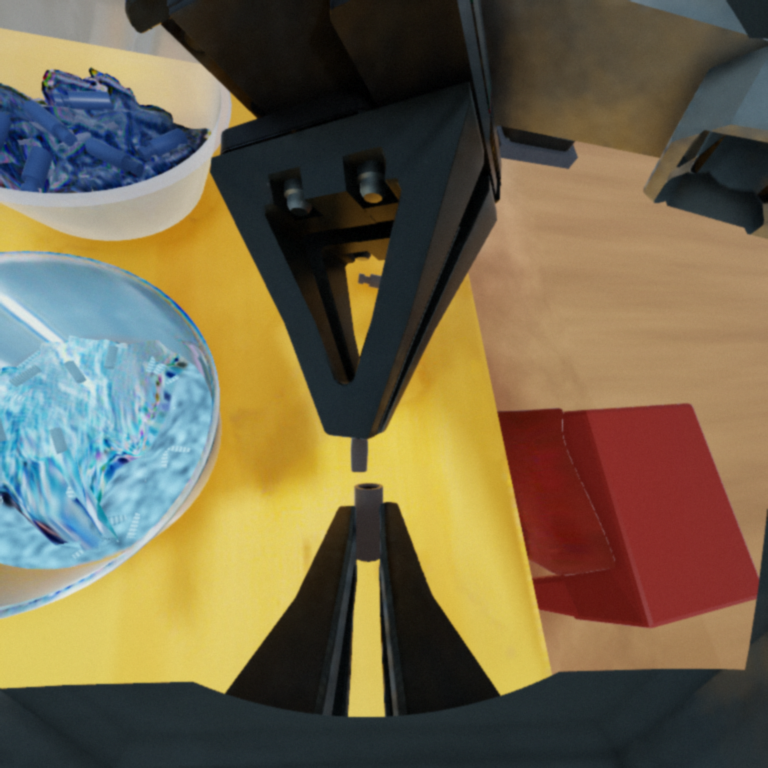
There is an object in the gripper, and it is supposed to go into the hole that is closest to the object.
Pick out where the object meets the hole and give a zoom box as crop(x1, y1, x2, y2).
crop(300, 400, 400, 500)
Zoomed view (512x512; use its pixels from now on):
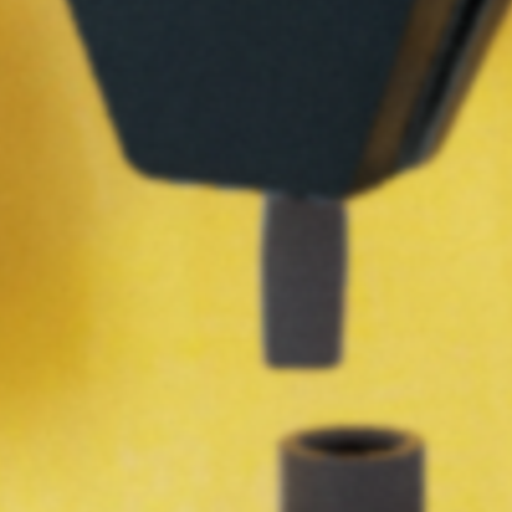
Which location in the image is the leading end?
(302, 363)
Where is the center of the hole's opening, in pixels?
(351, 442)
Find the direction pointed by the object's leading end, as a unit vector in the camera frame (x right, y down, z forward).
[-0.01, 1.00, -0.07]
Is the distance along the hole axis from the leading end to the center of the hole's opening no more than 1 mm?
No
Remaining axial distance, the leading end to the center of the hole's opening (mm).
5 mm
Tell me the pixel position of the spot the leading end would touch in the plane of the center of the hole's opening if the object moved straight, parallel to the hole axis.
(300, 445)
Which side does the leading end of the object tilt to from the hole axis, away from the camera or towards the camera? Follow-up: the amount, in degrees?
0°
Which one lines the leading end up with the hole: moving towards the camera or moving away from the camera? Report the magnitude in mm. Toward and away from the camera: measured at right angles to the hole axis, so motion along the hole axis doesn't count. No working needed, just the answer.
Away, 1 mm
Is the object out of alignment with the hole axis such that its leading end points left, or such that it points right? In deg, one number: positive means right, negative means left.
1
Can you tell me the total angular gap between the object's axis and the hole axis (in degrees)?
1°
